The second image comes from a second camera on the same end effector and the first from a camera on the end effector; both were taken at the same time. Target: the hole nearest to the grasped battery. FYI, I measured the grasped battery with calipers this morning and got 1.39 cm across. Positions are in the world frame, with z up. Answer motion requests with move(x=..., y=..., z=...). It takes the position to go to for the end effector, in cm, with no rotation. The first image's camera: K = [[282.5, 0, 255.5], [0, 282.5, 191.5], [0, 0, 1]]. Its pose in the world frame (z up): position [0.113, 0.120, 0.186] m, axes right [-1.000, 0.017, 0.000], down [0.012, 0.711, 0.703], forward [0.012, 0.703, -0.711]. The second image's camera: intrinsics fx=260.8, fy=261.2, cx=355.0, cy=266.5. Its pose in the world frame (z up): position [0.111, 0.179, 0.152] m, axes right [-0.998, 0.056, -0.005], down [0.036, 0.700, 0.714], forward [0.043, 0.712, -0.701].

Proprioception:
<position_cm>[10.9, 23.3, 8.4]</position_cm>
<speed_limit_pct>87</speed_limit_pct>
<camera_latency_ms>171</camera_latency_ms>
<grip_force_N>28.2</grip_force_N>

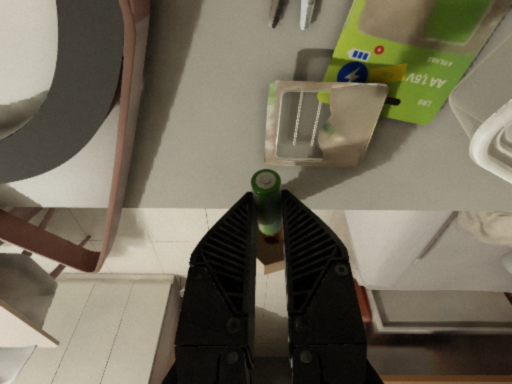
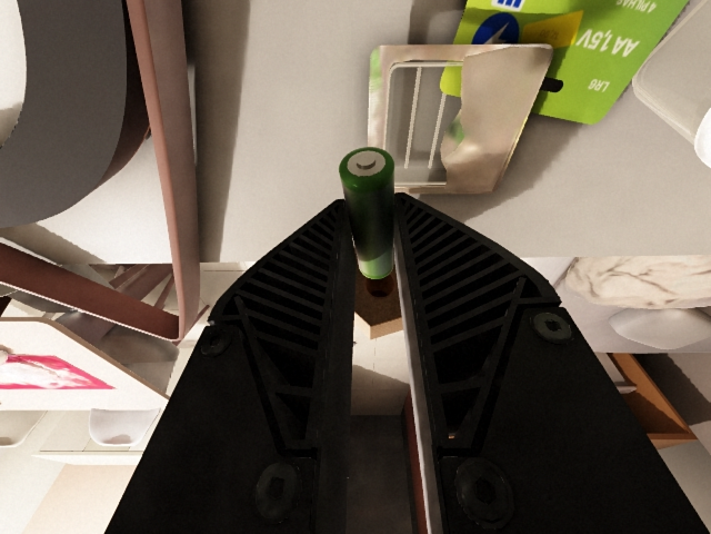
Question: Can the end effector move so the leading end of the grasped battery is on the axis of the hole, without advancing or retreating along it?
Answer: move(x=10.6, y=23.1, z=7.9)
